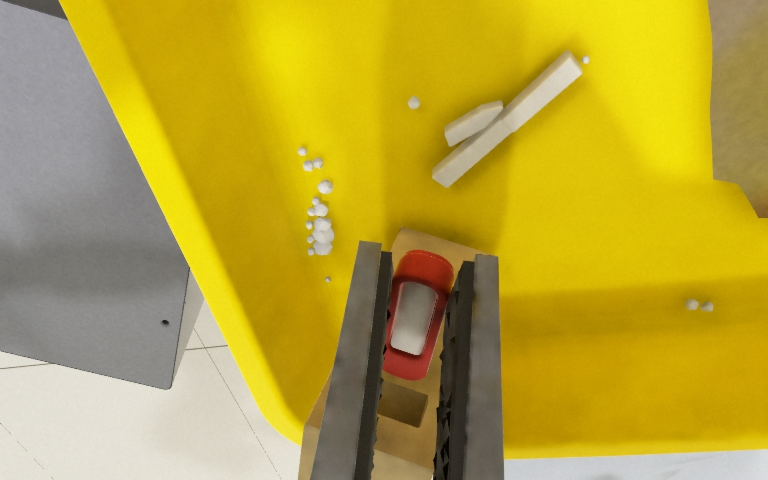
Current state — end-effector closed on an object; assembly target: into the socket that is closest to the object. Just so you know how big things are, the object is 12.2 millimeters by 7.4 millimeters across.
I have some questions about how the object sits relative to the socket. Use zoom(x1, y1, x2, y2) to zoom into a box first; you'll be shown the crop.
zoom(180, 180, 470, 470)
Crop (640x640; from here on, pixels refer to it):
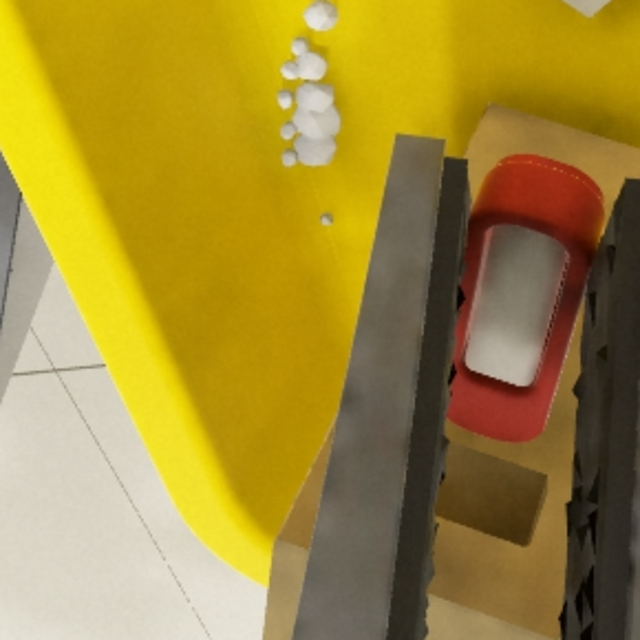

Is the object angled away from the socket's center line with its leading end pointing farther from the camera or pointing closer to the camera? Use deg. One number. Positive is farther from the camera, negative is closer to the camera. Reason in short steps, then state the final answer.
If it were straight, the object would be seen about 40° from end-on
It's seen about 31° from end-on
Its rear end leans 40 - 31 = 9° closer to the camera, so its leading end points farther from the camera
Final answer: 9

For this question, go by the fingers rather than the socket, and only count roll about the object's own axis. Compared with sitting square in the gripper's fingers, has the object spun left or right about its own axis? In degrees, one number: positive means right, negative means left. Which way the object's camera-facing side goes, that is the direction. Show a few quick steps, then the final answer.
Across its leading end, its midline runs from (450, 396) to (532, 422)
Square in the fingers, that would run from (448, 403) to (534, 415)
So it's rolled about 12° left
Final answer: -12

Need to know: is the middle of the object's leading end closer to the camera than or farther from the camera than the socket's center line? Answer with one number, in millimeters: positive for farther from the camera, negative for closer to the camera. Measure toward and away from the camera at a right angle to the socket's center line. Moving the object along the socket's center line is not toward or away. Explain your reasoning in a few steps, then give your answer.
Leading end at (491, 409), socket at (476, 489)
Gap along the axis ≈ 11.8 mm
Pushed straight in, it lands at (475, 475)
Its miss has a component of 12.9 px farther from the camera
Scale that way ≈ 7.3 px/mm
Offset = 12.9 / 7.3 = 1.8 mm
Final answer: 1.8

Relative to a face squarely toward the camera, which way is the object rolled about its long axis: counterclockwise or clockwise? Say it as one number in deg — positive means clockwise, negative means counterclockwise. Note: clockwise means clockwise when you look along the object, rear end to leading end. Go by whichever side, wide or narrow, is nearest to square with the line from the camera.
4

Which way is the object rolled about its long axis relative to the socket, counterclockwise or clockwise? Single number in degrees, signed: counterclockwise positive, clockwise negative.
2

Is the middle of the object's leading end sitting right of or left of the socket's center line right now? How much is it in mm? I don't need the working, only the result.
Left, 0.5 mm
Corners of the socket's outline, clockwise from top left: (427, 433), (552, 476), (528, 548), (398, 502)
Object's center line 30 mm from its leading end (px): (531, 244)
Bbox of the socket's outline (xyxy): [398, 433, 552, 548]
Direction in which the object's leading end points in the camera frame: [-0.10, 0.64, 0.76]
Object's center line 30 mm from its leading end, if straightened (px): (541, 208)
